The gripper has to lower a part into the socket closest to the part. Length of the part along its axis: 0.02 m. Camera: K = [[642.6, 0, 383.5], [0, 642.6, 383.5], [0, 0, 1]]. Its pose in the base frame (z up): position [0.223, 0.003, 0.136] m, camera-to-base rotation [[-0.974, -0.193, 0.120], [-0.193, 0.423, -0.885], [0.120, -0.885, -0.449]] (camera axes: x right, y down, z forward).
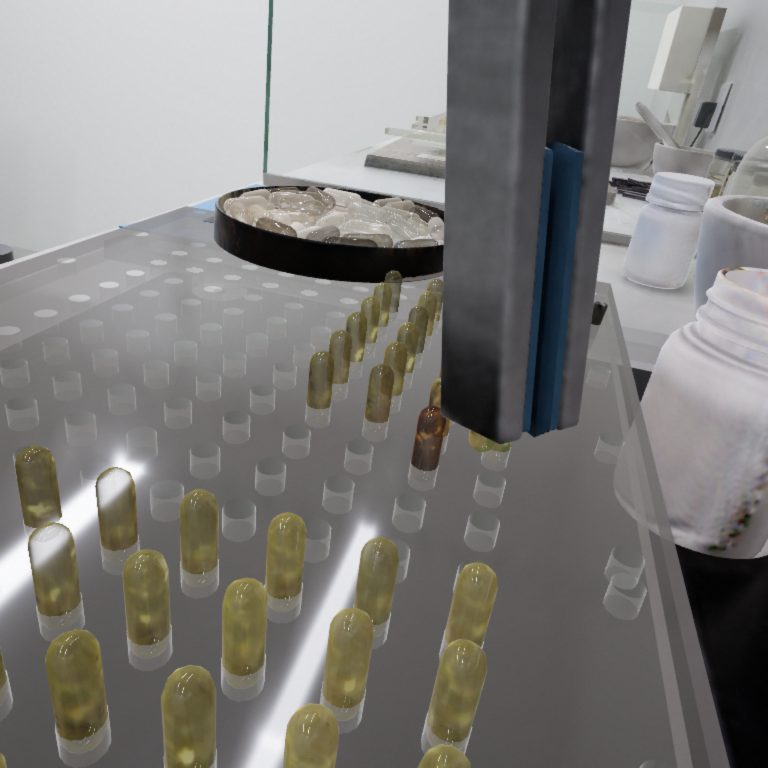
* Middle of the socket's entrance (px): (491, 479)
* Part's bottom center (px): (479, 450)
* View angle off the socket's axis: 57°
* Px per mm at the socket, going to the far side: 2.5
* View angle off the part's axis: 59°
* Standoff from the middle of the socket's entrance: 4.7 mm
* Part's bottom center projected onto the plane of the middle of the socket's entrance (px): (476, 467)
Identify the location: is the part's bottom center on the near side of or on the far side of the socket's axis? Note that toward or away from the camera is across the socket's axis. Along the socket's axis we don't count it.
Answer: Far side
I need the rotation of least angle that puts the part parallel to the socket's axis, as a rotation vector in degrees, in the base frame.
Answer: [0, 0, 0]
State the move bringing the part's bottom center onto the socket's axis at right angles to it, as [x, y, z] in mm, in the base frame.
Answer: [-3.7, 3.4, 0.0]
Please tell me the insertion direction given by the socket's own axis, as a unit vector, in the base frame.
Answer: [0.00, 0.00, -1.00]
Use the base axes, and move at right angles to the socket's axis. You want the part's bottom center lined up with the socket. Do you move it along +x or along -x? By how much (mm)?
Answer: -x, 3.7 mm
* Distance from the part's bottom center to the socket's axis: 5.1 mm
